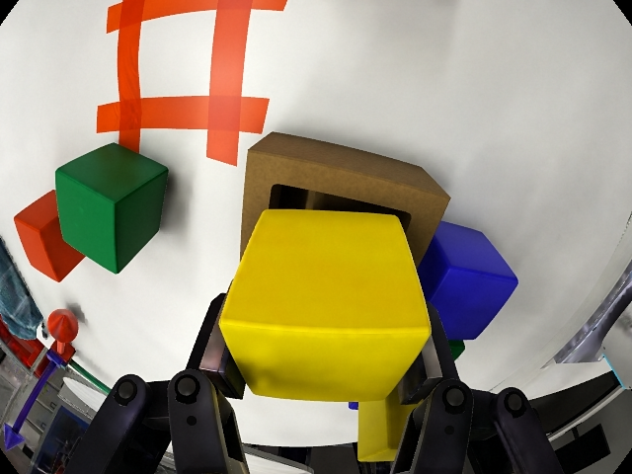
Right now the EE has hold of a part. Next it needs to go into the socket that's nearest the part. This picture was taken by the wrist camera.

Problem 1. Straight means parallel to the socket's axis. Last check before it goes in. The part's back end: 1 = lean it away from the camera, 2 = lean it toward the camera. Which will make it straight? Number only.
2
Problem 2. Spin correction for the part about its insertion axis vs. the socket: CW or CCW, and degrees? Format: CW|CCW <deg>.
CW 10
